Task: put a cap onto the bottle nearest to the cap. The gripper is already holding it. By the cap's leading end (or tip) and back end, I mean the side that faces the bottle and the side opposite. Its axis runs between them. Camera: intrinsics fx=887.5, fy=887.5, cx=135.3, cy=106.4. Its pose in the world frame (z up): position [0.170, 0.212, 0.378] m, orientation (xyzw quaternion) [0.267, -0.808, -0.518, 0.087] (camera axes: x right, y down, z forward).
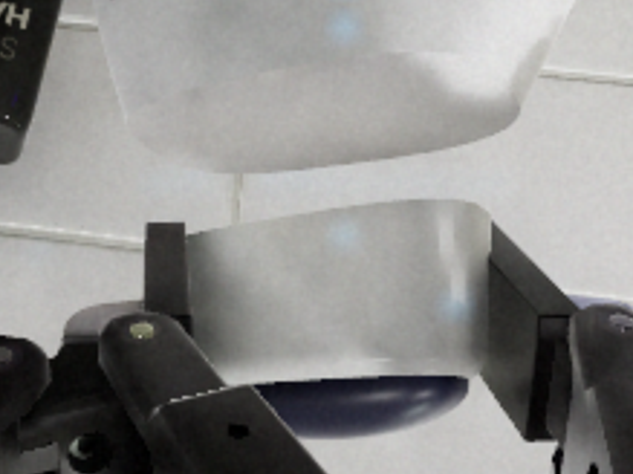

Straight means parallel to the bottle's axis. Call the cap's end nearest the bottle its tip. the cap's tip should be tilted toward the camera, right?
no
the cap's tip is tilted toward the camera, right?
yes
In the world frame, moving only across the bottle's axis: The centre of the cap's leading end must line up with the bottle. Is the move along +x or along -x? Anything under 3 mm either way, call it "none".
+x
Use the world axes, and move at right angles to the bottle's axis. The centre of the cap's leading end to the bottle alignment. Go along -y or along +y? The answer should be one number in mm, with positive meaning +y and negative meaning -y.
-22.5
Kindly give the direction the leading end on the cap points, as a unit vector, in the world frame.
[0.17, 0.00, -0.98]
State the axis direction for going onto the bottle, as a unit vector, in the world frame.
[0.00, 0.00, -1.00]
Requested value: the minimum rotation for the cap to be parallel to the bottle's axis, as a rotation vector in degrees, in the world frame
[0, 10, 0]
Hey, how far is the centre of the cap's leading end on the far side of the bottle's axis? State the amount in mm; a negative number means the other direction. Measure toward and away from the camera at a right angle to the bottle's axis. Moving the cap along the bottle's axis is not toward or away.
31.7
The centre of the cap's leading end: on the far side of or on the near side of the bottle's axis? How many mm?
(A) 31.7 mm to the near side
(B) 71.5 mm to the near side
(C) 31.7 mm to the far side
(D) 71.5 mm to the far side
C
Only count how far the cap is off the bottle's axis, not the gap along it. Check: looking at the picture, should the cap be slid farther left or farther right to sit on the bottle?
Farther left
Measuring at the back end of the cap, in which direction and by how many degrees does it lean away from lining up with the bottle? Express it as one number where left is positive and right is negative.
-7°
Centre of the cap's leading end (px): [316, 235]
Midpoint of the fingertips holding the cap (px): [310, 266]
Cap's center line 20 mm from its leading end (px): [326, 348]
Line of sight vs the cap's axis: 77 degrees
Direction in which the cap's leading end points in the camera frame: [-0.01, -0.93, 0.37]
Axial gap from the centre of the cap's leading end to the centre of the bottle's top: 6.7 mm
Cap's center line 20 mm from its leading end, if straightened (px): [311, 345]
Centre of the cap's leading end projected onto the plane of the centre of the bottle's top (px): [318, 200]
